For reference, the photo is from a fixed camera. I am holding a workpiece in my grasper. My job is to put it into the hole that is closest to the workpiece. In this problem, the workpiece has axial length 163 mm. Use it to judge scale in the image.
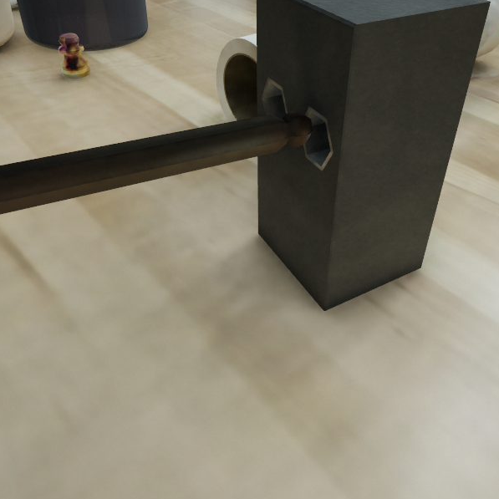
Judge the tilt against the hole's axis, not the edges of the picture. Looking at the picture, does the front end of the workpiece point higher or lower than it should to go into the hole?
lower

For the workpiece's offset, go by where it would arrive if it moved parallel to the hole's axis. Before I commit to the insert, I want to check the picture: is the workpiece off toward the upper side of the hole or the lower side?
It's off toward the upper side in the picture.

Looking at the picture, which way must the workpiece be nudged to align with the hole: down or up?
Down

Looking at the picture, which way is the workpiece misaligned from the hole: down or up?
Up

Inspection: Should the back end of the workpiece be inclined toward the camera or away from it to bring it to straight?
The back end should be inclined 3° away from the camera.

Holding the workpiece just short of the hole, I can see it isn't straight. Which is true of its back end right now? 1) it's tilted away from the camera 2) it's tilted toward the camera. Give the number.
2
